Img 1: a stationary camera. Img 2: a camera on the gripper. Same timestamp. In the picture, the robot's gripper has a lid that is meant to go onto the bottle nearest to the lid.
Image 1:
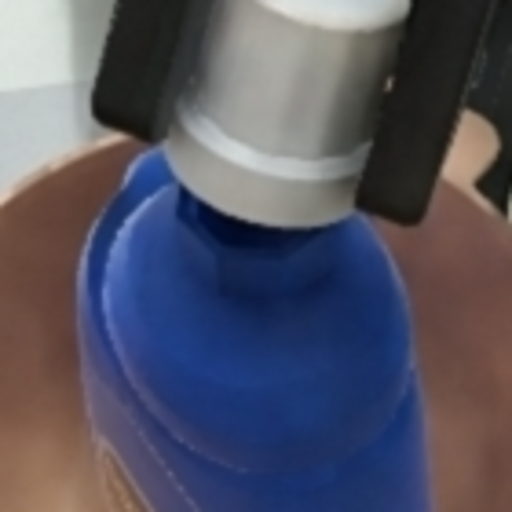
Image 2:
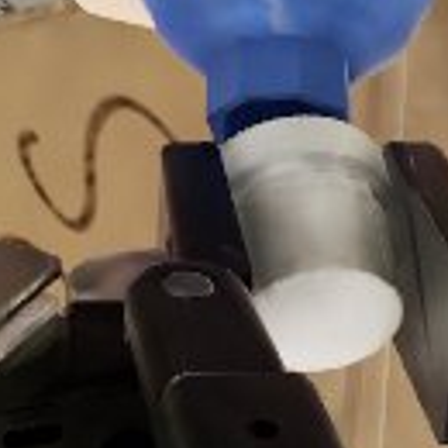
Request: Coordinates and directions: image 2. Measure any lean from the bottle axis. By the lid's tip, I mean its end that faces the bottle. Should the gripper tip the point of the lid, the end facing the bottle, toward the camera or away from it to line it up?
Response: Toward the camera

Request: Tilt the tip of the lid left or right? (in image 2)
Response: Right

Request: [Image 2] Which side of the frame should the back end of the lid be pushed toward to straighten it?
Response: Left

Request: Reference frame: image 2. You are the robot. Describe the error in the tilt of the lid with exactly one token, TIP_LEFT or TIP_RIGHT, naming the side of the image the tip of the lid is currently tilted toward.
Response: TIP_LEFT

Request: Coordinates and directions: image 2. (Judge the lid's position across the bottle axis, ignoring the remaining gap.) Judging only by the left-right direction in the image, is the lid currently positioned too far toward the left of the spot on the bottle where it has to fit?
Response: No
